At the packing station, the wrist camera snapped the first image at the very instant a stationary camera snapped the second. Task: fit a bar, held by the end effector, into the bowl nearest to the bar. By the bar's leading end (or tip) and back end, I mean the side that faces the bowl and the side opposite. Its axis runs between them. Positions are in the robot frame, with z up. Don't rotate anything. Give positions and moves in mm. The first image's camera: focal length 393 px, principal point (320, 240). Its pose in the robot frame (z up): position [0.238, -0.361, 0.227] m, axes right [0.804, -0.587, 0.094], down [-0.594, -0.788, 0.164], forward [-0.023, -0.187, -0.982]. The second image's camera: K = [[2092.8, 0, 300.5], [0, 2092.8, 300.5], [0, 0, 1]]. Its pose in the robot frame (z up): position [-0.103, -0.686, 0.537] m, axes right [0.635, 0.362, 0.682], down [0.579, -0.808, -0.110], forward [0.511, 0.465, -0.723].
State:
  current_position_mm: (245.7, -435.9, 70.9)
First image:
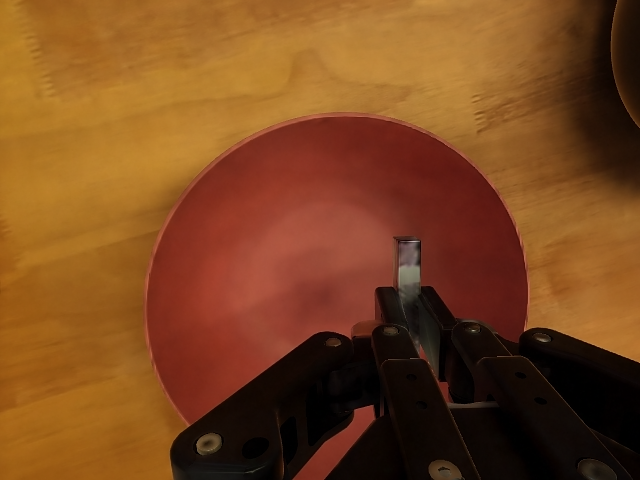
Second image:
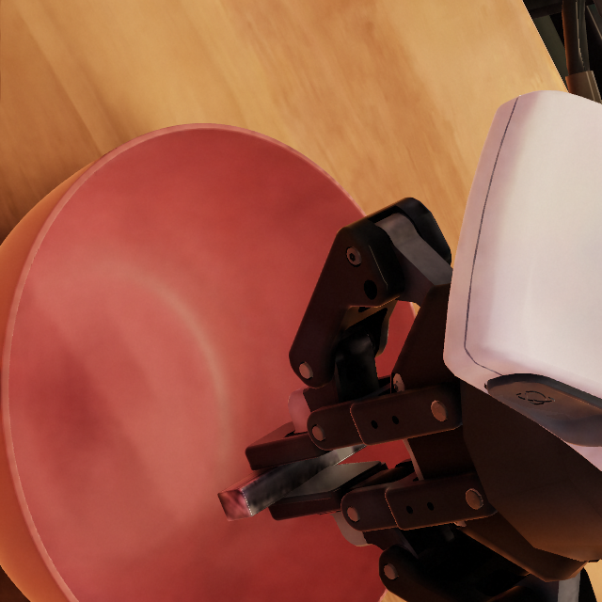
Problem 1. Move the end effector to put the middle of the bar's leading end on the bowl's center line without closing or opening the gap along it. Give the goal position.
(222.0, -427.1, 70.9)
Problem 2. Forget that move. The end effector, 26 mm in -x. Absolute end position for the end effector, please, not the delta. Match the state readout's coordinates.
(219.7, -435.9, 70.9)
